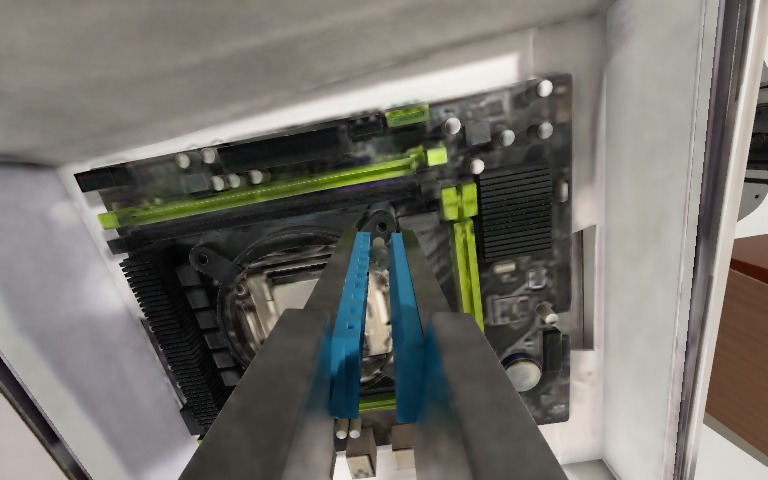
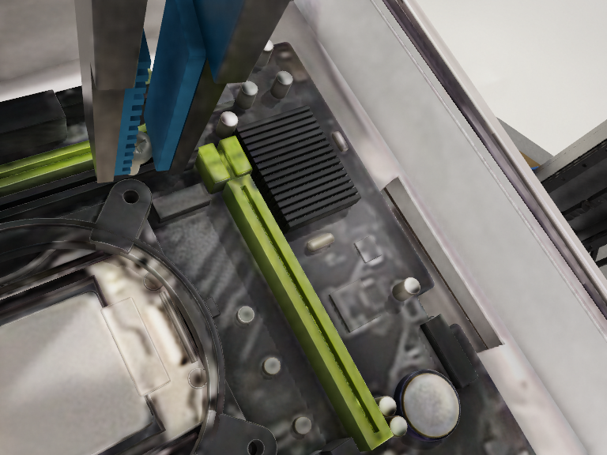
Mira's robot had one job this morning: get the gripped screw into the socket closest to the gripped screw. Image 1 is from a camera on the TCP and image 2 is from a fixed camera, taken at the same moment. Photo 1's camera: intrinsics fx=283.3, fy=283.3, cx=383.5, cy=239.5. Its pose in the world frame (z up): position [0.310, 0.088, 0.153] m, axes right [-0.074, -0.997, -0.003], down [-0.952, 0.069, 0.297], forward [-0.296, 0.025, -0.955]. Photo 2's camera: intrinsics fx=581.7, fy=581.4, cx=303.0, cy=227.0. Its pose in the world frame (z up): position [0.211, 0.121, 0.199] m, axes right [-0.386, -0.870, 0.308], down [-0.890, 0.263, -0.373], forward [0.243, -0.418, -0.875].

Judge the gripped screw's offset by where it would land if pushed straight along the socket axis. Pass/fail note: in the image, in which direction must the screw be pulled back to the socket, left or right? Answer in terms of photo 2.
Right
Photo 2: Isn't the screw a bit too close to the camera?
Yes
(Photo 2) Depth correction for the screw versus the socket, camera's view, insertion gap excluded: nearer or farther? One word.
farther
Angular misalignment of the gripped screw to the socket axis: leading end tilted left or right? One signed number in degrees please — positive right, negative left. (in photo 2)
-2
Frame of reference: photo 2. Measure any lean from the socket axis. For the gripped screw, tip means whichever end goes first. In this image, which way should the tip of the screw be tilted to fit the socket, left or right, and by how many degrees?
Right, 2 degrees
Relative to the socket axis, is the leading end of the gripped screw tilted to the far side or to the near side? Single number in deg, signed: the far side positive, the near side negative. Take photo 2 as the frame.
+4
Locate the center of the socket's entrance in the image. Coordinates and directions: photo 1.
(382, 227)
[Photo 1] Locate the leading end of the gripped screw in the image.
(378, 242)
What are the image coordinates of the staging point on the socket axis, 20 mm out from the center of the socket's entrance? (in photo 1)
(381, 241)
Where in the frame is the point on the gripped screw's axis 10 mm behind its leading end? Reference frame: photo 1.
(378, 253)
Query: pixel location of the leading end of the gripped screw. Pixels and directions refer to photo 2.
(131, 169)
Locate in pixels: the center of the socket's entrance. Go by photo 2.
(131, 196)
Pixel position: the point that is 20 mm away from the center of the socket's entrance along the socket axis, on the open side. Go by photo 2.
(134, 164)
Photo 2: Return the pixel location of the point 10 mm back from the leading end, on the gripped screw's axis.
(134, 153)
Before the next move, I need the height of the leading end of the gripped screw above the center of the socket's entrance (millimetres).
19
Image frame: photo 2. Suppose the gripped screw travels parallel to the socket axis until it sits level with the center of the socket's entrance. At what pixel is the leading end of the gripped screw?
(128, 198)
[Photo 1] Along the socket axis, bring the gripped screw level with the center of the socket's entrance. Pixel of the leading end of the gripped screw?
(379, 228)
